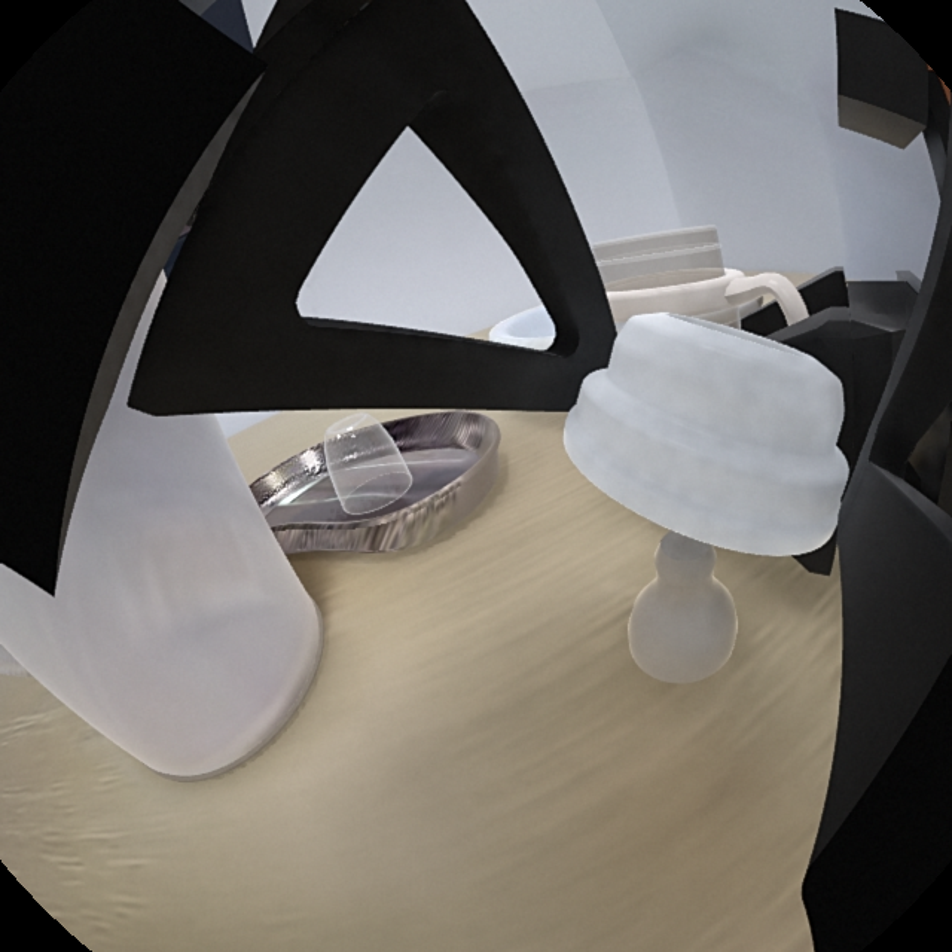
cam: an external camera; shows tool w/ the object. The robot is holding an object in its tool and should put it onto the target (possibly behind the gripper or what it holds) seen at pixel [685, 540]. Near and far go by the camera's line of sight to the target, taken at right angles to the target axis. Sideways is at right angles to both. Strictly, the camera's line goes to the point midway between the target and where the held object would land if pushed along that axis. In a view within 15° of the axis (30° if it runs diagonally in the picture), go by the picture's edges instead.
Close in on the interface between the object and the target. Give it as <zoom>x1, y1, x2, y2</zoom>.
<zoom>502, 200, 952, 650</zoom>
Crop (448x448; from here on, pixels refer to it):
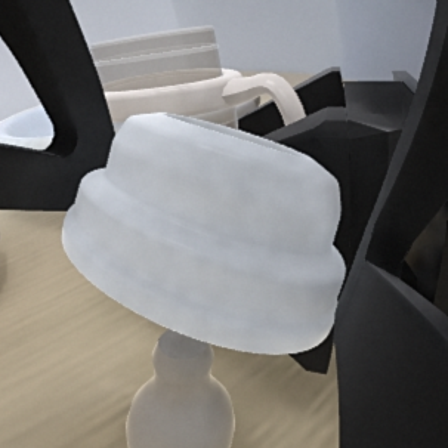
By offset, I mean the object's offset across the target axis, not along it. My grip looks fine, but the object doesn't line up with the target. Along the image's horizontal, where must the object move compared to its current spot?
To the left of it.
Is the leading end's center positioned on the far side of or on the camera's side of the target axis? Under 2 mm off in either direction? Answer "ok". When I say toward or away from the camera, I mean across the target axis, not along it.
Far side
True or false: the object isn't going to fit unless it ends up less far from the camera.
True
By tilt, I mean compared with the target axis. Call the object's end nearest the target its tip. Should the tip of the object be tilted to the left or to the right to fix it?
The tip should be tilted to the right.
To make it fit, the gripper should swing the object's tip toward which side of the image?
Right
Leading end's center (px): (201, 265)
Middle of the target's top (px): (182, 339)
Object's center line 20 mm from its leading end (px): (232, 155)
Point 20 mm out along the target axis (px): (178, 242)
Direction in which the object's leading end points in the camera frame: [-0.08, 0.87, 0.48]
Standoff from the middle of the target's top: 13 mm
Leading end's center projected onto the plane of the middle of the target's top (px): (201, 322)
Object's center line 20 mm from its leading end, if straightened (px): (192, 154)
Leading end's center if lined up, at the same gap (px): (181, 280)
